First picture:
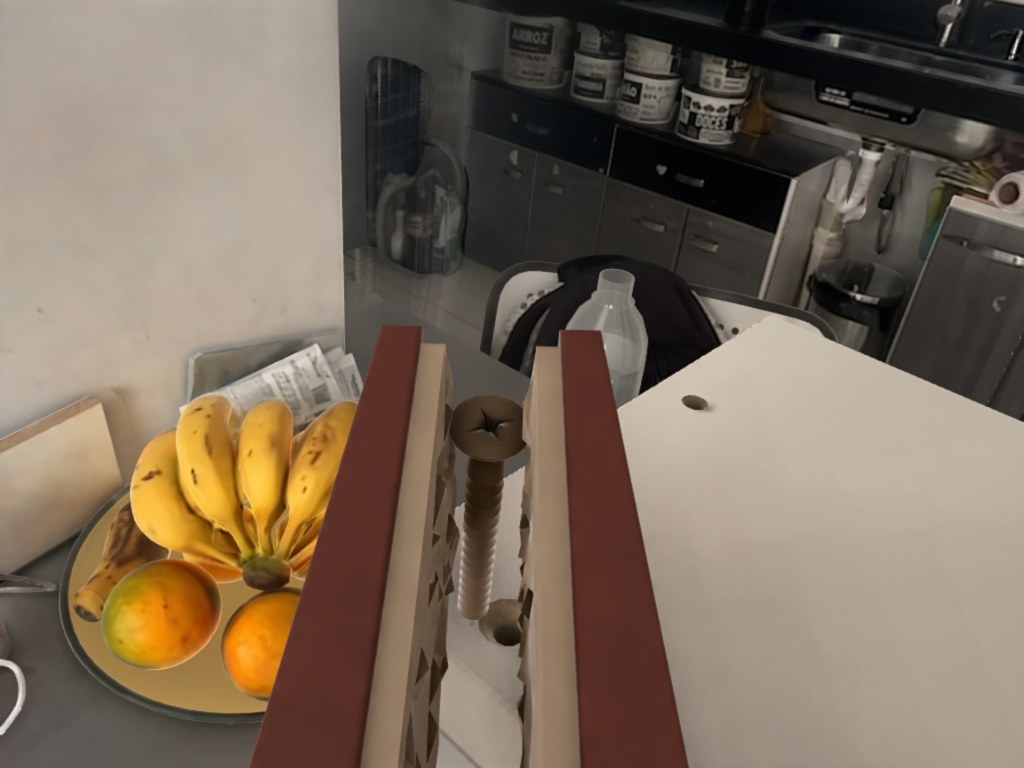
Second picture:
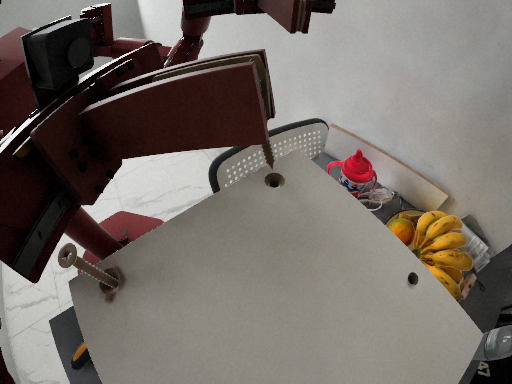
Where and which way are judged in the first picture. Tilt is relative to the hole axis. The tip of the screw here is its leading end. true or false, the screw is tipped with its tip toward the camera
false

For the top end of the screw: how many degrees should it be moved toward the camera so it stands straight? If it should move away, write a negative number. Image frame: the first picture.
-13.0°

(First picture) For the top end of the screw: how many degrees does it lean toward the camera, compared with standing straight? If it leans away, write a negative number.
+13.0°

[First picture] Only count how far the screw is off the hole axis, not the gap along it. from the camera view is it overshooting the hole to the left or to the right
to the left

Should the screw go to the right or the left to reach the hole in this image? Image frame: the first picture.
The right

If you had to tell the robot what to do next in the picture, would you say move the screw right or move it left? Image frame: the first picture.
I'd say move it right.

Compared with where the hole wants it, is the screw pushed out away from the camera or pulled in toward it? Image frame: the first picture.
Pulled in

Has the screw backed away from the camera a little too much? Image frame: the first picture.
No
